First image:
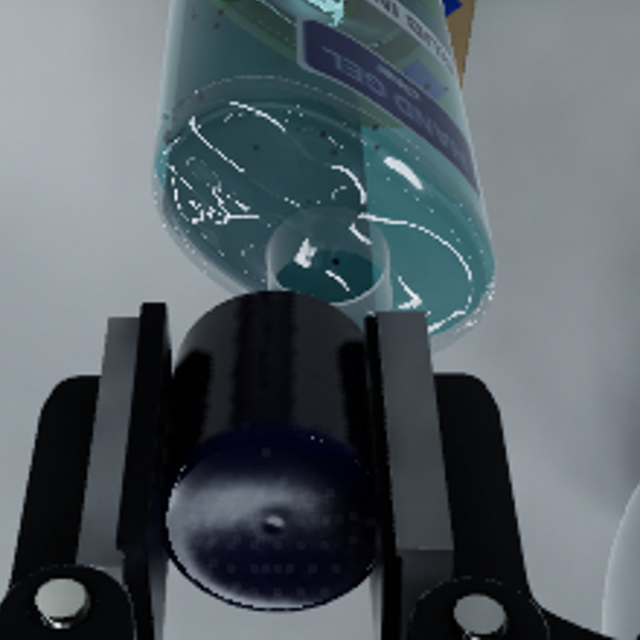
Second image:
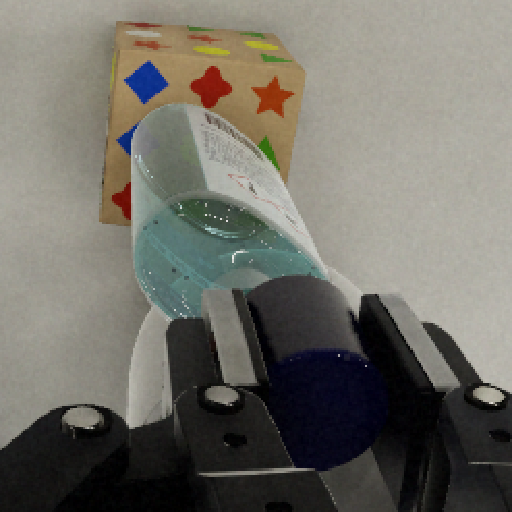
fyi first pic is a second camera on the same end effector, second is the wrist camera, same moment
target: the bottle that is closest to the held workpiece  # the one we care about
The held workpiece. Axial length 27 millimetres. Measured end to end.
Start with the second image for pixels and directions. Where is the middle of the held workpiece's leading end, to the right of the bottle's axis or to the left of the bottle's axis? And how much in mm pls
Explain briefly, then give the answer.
Leading end at [291, 331], bottle at [243, 303]
Gap along the axis ≈ 19.1 mm
Pushed straight on, it lands at [276, 288]
Its miss has a component of 35.9 px to the right
Scale that way ≈ 4.97 px/mm
Offset = 35.9 / 4.97 = 7.2 mm
=> Right, 7.2 mm

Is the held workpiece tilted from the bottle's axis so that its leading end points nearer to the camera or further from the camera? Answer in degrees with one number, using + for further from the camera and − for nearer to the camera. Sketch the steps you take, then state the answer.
Leading end at [291, 331]
20 mm back along its center line: [310, 393]
If it were straight, that would be at [310, 386]
The difference has a component of 7.2 px further from the camera
At about 5.12 px/mm, that's 7.2 / 5.12 = 1.4 mm
Its rear end leans asin(1.4 / 20) = 4° that way, so its leading end points nearer to the camera
=> -4
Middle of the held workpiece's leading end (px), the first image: [276, 374]
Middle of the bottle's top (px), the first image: [326, 256]
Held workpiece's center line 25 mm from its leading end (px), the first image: [273, 516]
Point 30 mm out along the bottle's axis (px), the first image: [333, 414]
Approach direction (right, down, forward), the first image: [0.05, -0.48, 0.88]
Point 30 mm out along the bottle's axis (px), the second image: [262, 377]
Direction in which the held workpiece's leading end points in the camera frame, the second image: [0.02, -0.42, 0.91]
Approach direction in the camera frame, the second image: [0.02, -0.35, 0.94]
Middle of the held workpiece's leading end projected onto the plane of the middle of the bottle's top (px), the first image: [275, 278]

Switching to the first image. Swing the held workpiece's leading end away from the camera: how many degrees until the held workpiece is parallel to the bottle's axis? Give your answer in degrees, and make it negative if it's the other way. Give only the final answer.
-4

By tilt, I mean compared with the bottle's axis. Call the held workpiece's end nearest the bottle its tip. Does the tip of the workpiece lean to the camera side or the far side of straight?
It leans to the far side, by 4°.
